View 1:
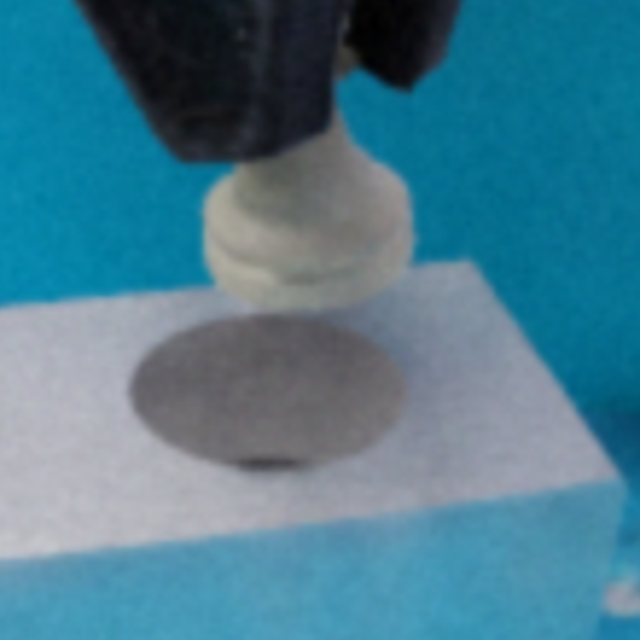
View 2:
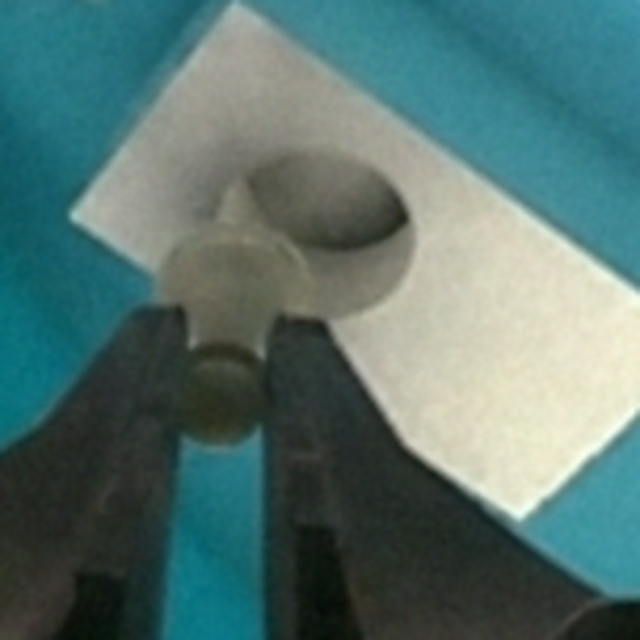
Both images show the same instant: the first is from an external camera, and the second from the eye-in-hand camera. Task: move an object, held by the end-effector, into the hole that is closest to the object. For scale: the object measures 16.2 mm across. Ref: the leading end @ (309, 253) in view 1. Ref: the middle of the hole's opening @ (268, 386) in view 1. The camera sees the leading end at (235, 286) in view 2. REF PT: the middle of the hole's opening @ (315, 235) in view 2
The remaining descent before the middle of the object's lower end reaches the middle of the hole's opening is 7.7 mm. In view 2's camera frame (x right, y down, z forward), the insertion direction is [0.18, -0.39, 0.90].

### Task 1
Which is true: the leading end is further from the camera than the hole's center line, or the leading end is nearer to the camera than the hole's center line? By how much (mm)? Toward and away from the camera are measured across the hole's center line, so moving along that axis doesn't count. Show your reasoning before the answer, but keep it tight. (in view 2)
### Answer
View 2: leading end at (235, 286), hole at (315, 235)
View 1: leading end at (309, 253), hole at (268, 386)
Let g be the gap along the axis, d the offset away from view 2's camera, and s the offset to the right in view 2
s ≈ -6.3 mm
In view 2 it looks 7.4 mm out along the axis: 0.51 g + 0.86 d + 0.03 s = 7.4
In view 1 it looks 10.3 mm out along the axis: 0.83 g + 0.47 d - 0.31 s = 10.3
Solving: g = 7.6 mm, d = 4.3 mm
Answer: Further, 4.3 mm

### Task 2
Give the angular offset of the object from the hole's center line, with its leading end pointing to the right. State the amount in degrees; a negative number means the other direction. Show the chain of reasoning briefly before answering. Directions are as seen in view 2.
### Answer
Leading end at (235, 286)
20 mm back along its center line: (219, 403)
If it were straight, that would be at (194, 398)
The difference has a component of 24.6 px to the right
At about 10.82 px/mm, that's 24.6 / 10.82 = 2.3 mm
Its tail end leans asin(2.3 / 20) = 7° that way, so its leading end points to the left
Answer: -7

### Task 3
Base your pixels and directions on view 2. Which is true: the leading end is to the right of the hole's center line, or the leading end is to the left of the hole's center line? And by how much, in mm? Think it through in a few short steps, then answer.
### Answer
Leading end at (235, 286), hole at (315, 235)
Gap along the axis ≈ 7.7 mm
Pushed straight in, it lands at (248, 249)
Its miss has a component of 59.4 px to the left
Scale that way ≈ 9.36 px/mm
Offset = 59.4 / 9.36 = 6.3 mm
Answer: Left, 6.3 mm
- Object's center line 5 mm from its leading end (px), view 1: (305, 198)
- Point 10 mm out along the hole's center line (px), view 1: (271, 271)
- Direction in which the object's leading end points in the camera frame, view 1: [0.15, 0.85, 0.51]
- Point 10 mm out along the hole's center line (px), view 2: (301, 284)
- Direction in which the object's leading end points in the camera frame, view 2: [0.06, -0.42, 0.91]
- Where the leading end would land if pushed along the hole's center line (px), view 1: (306, 338)
